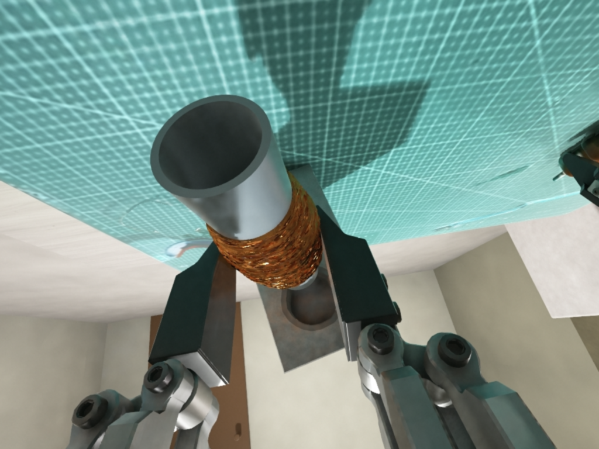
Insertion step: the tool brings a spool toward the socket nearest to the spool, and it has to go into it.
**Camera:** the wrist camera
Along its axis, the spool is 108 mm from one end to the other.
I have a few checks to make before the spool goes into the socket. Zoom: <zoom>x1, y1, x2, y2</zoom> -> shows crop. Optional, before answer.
<zoom>210, 160, 420, 370</zoom>
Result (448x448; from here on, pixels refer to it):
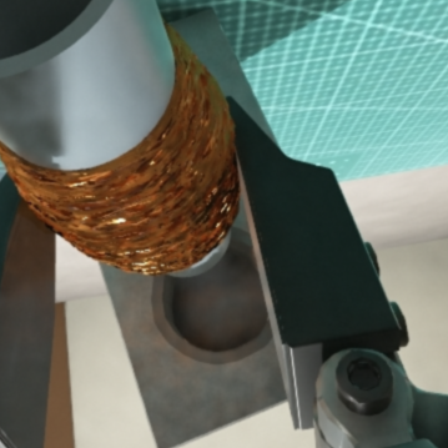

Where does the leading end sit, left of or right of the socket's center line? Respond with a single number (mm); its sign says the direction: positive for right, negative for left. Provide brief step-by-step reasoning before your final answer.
Leading end at [184, 229], socket at [217, 292]
Gap along the axis ≈ 6.0 mm
Pushed straight in, it lands at [186, 234]
Its miss has a component of 30.6 px left
Scale that way ≈ 3.71 px/mm
Offset = 30.6 / 3.71 = 8.2 mm
So: -8.2

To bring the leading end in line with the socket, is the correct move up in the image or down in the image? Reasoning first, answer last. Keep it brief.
Leading end at [184, 229], socket at [217, 292]
Gap along the axis ≈ 6.0 mm
Pushed straight in, it lands at [186, 234]
Its miss has a component of 57.6 px up in the image
Scale that way ≈ 3.74 px/mm
Offset = 57.6 / 3.74 = 15.4 mm
So: Down

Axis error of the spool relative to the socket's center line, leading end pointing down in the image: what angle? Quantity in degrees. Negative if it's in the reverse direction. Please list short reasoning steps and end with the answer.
Leading end at [184, 229]
50 mm back along its center line: [142, 167]
If it were straight, that would be at [159, 166]
The difference has a component of 0.7 px down in the image
At about 5.11 px/mm, that's 0.7 / 5.11 = 0.1 mm
Its back end leans asin(0.1 / 50) = 0° that way
So: 0

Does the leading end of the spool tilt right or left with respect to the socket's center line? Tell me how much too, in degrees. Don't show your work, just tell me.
4° right
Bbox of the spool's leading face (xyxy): [139, 185, 230, 277]
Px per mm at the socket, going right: 3.8
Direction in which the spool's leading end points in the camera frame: [0.14, 0.38, 0.91]
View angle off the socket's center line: 8°
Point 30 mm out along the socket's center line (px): [212, 273]
